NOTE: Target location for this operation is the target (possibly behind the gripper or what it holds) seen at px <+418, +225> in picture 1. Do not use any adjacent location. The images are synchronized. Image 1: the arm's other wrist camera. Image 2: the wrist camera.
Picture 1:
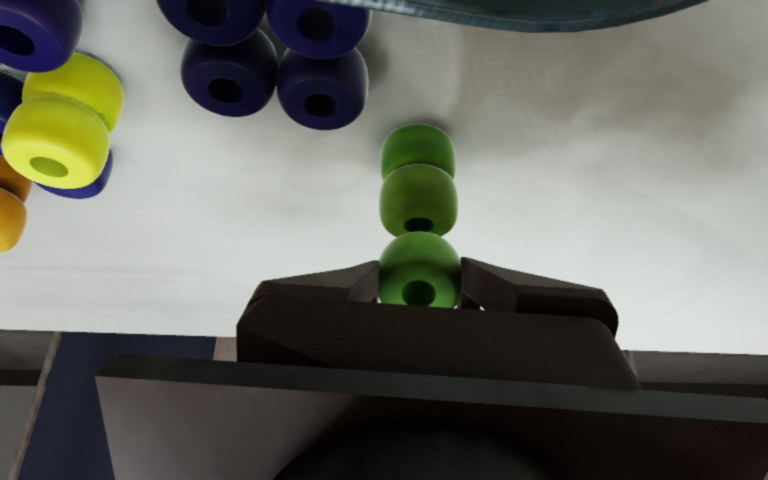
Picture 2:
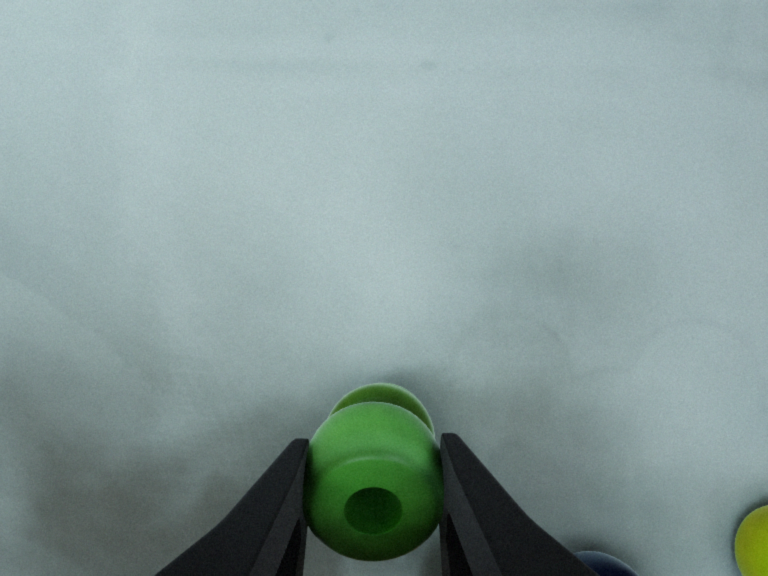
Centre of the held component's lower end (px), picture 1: (419, 261)
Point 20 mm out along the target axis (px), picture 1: (419, 276)
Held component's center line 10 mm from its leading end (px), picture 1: (419, 278)
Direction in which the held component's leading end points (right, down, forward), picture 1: [0.07, -0.52, 0.85]
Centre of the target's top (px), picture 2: (377, 443)
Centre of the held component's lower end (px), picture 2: (373, 450)
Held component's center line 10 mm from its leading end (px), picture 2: (373, 481)
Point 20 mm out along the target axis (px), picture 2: (372, 452)
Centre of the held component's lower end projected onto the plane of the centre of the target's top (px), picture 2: (376, 444)
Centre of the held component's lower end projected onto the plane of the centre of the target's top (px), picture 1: (419, 225)
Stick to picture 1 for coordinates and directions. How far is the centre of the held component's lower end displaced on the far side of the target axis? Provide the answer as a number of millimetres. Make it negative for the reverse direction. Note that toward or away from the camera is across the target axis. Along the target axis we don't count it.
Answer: -0.2
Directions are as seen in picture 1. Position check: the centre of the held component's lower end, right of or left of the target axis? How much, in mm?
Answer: 0.2 mm right
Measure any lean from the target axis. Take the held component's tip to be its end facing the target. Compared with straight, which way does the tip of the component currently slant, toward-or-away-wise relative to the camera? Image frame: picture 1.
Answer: Away from the camera
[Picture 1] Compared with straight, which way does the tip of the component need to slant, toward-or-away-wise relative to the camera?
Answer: Toward the camera
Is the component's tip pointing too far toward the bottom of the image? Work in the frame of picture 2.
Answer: No
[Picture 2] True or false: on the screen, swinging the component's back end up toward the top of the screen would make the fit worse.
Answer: False
